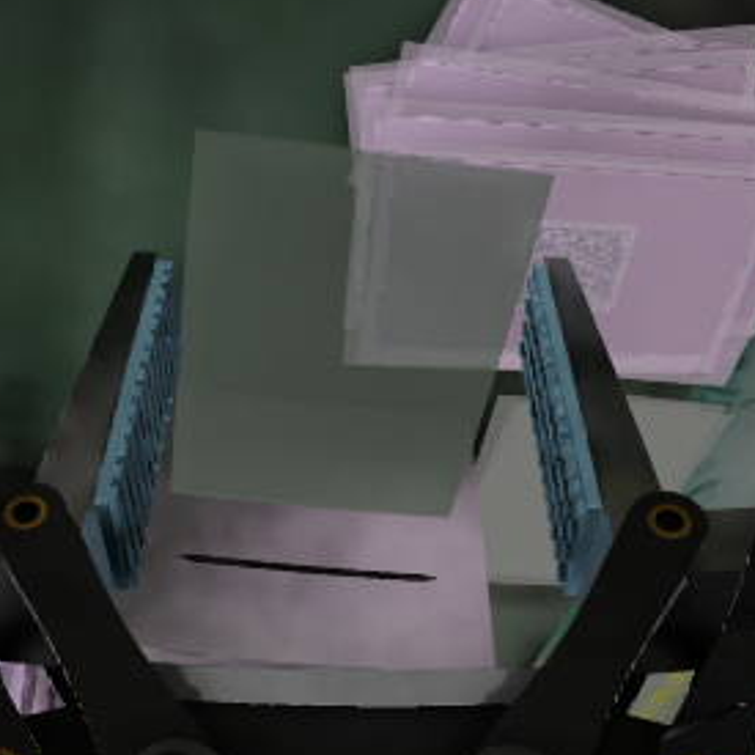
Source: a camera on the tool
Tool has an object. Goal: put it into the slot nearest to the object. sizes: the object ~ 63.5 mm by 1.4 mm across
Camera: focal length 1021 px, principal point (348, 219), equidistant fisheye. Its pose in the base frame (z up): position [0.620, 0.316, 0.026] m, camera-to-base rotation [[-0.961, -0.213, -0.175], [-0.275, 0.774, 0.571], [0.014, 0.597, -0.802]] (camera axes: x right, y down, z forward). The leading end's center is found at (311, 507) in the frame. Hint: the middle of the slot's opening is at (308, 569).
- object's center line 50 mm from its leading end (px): (344, 336)
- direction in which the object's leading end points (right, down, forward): [-0.15, 0.84, 0.52]
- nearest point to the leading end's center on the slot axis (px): (321, 509)
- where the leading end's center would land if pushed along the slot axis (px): (299, 567)
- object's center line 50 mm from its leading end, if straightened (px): (342, 350)

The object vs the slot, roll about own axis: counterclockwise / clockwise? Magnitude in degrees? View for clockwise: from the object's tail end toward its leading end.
0°

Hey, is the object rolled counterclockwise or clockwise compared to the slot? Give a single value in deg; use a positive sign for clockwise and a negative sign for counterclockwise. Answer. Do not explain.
0

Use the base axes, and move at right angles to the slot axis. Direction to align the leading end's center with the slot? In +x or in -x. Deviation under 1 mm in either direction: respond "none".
-x

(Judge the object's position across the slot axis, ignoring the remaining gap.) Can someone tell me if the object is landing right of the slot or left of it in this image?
It's landing left of it.

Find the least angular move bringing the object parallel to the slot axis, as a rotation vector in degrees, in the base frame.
[-4, -1, 0]

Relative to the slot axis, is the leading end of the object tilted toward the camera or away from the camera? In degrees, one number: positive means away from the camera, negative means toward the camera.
-4

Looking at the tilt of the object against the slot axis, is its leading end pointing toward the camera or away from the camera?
toward

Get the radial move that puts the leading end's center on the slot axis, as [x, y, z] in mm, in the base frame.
[-2.3, -0.3, 0.3]

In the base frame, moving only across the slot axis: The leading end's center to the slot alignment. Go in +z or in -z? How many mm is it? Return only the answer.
0 mm
